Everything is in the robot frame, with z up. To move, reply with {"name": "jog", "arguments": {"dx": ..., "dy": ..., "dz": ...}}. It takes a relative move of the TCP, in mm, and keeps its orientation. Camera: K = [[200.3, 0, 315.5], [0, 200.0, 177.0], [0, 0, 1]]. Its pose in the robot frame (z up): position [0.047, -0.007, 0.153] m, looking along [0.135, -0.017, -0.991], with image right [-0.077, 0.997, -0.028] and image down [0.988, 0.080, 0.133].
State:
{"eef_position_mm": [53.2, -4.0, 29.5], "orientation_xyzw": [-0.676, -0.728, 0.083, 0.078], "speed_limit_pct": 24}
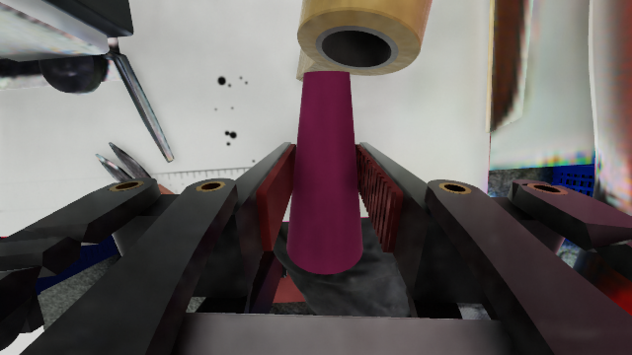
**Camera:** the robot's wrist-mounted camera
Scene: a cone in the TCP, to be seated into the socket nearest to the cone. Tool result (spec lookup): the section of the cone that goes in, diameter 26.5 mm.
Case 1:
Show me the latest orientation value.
[-0.676, -0.728, 0.083, 0.078]
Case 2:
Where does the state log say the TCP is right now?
[53.2, -4.0, 29.5]
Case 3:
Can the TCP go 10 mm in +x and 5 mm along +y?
{"name": "jog", "arguments": {"dx": 10.0, "dy": 5.0, "dz": 0.0}}
